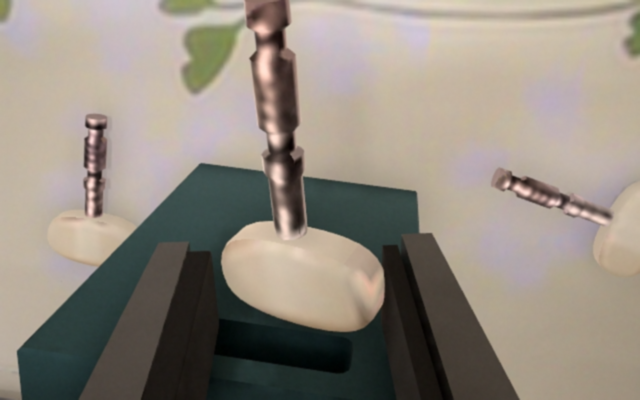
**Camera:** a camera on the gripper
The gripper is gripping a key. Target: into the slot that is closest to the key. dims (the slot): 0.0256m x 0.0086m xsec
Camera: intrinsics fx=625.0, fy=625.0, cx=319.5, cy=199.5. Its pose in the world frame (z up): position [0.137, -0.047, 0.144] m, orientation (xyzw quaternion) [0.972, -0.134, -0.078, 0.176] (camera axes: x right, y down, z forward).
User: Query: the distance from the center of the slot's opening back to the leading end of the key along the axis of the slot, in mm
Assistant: 3.2 mm

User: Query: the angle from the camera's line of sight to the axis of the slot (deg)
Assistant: 55°

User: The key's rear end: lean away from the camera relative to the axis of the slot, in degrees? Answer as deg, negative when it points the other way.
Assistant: -7

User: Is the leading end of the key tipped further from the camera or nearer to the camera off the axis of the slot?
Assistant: further

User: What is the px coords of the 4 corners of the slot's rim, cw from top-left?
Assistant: x=182, y=312, x=354, y=338, x=349, y=375, x=161, y=346

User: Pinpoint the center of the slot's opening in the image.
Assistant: x=261, y=342

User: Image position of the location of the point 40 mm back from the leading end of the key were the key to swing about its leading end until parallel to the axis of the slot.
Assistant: x=335, y=27

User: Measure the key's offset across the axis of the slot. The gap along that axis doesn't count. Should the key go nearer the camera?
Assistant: Yes

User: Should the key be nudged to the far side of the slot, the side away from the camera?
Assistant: No

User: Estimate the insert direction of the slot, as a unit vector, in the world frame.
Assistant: [-0.38, -0.93, 0.00]

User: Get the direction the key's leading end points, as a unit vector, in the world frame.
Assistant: [-0.23, -0.96, -0.14]

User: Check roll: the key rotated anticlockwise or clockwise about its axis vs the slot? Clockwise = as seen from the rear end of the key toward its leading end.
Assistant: clockwise

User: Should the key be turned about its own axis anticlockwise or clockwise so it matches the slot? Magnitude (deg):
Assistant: anticlockwise, 20°

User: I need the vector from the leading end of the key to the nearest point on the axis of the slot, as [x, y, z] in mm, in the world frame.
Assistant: [-5.2, 2.1, 3.6]

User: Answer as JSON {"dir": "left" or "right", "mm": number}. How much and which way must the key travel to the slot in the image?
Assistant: {"dir": "left", "mm": 6.0}

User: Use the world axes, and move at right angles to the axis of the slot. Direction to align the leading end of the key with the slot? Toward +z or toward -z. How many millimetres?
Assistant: +z, 3.6 mm

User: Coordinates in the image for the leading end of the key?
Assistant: x=306, y=314

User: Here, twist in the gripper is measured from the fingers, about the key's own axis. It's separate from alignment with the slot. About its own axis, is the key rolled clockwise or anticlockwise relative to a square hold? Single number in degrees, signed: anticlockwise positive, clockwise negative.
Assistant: -29

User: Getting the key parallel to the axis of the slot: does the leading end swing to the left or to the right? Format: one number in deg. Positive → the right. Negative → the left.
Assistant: -10

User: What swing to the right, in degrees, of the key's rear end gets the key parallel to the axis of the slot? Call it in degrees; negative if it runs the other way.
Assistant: 10

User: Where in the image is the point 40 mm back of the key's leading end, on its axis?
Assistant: x=275, y=34

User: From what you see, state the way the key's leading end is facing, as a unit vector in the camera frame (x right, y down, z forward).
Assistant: [0.08, 0.87, 0.48]

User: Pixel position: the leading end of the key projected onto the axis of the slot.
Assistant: x=262, y=323

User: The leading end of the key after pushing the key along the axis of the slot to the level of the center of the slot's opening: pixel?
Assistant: x=304, y=333

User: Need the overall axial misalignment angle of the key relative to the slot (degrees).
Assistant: 12°
